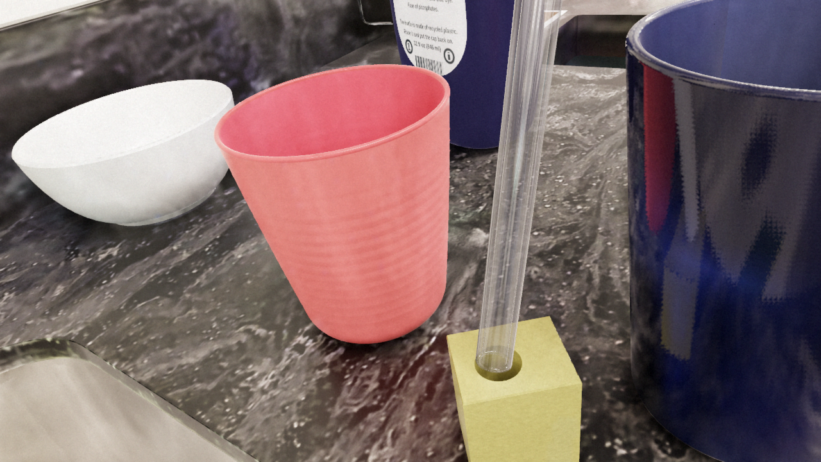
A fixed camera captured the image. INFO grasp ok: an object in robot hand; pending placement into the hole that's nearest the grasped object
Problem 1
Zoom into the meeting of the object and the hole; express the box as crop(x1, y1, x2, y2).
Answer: crop(380, 210, 600, 430)
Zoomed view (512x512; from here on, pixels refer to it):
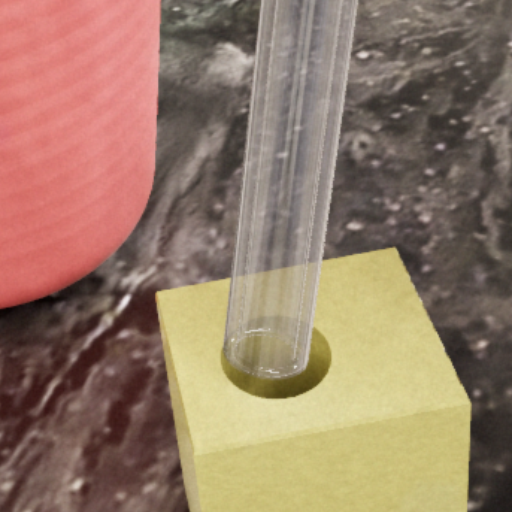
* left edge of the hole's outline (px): (220, 358)
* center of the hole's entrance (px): (275, 355)
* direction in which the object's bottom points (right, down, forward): [-0.05, 0.93, 0.36]
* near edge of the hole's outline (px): (279, 399)
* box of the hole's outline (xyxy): [220, 315, 331, 398]
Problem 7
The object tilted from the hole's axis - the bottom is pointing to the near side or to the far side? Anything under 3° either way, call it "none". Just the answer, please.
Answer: near side
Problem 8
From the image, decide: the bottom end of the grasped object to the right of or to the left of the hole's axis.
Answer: left
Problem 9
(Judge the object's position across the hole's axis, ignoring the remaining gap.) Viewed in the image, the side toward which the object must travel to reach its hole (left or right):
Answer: Right
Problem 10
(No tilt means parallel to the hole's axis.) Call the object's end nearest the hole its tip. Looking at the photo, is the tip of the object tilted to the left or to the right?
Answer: To the left.
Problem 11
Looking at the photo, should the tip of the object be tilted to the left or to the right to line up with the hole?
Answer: To the right.
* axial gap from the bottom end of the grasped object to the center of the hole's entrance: 1.5 mm
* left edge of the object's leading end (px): (222, 350)
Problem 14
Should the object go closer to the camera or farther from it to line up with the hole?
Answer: Farther
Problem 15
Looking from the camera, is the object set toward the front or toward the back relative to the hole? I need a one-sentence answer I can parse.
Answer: It is set toward the front.
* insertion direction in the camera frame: [0.15, 0.82, 0.55]
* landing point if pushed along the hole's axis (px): (266, 363)
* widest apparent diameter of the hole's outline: 111 px
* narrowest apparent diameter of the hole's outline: 83 px
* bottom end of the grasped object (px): (265, 354)
